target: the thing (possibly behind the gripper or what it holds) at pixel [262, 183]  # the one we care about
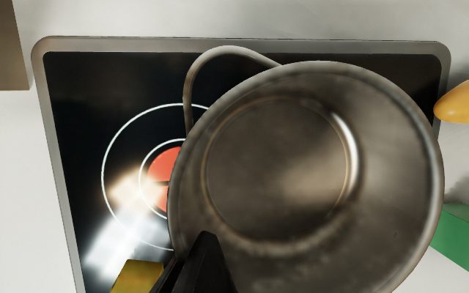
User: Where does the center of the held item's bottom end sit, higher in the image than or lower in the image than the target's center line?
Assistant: higher
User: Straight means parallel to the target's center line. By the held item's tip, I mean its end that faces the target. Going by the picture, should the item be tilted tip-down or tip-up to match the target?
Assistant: tip-up
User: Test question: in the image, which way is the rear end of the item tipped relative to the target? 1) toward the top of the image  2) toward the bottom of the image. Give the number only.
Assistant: 1
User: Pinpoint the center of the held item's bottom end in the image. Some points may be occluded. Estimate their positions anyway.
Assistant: (278, 173)
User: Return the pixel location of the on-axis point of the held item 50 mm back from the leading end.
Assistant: (309, 207)
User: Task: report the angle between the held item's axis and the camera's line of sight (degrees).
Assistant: 23.3°
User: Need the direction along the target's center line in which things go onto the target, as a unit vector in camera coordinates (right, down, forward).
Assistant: [-0.12, -0.21, 0.97]
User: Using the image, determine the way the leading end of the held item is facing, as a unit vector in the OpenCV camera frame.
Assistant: [-0.09, -0.18, 0.98]
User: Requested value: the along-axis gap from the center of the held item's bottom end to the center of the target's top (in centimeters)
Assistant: 1.6 cm
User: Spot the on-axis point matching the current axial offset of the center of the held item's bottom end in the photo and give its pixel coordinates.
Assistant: (268, 192)
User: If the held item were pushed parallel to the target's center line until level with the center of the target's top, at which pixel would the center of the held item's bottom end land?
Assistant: (271, 166)
